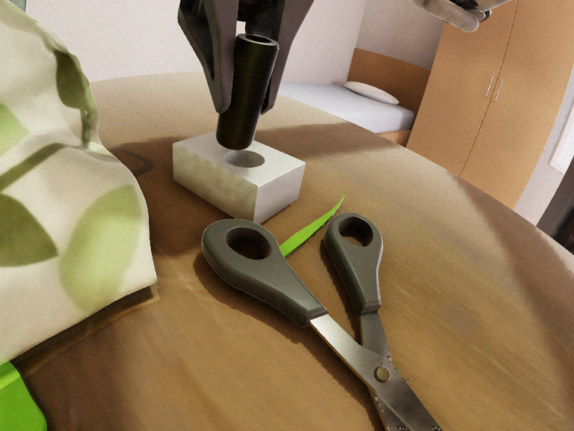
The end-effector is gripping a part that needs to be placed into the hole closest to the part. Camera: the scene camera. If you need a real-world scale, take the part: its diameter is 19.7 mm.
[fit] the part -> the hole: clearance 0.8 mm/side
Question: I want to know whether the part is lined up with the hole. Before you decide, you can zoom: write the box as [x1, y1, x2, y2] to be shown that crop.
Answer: [150, 0, 330, 180]
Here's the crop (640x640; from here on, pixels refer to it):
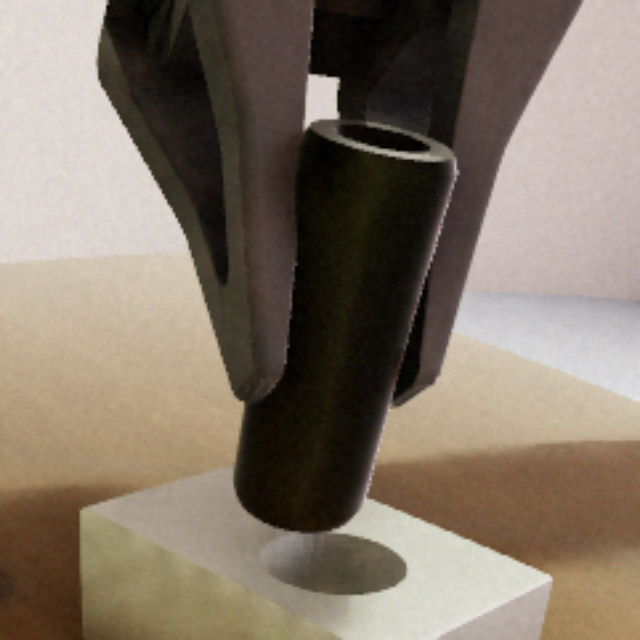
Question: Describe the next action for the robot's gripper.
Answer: Swing the part's top 5° to the left and 12° away from the viewer, pivoting on its lower end. Move the part 6.3 mm to the right and 7.4 mm toward the viewer. Then guide it straight in.
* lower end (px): [297, 496]
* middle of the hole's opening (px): [333, 561]
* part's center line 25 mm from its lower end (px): [330, 344]
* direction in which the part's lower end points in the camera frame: [-0.28, 0.65, 0.70]
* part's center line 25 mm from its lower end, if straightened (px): [316, 331]
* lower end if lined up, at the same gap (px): [338, 519]
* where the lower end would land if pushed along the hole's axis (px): [293, 537]
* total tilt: 13°
